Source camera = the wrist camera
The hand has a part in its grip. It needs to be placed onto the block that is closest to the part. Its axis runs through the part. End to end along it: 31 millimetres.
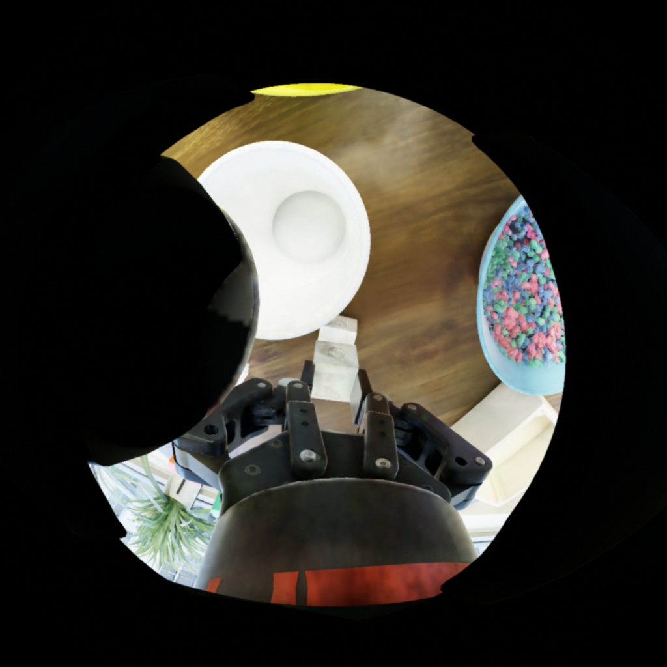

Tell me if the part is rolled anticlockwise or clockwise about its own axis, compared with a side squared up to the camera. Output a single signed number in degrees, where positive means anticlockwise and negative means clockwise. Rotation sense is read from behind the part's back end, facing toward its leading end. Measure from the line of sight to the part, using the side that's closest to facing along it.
-6
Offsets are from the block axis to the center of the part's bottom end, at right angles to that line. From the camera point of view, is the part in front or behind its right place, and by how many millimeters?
Behind, 2.6 mm
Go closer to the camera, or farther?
Closer.
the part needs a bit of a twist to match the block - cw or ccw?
cw
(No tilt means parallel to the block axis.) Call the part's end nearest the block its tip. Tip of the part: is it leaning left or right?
Left.
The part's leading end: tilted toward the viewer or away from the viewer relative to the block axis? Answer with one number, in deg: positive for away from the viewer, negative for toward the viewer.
1
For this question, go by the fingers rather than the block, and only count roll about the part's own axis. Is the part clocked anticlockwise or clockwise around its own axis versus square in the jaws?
anticlockwise
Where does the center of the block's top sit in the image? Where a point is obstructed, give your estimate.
x=335, y=345
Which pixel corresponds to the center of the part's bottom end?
x=333, y=359
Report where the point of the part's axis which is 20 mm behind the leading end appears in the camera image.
x=332, y=374
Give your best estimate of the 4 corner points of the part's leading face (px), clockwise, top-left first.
x=315, y=339, x=356, y=344, x=349, y=377, x=311, y=372
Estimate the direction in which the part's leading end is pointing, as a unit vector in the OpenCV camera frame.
[0.02, -0.43, 0.90]
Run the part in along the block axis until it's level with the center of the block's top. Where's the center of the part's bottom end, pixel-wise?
x=335, y=348
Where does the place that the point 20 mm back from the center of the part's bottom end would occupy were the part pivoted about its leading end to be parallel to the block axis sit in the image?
x=330, y=374
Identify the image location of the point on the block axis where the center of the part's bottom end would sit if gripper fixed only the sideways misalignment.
x=333, y=356
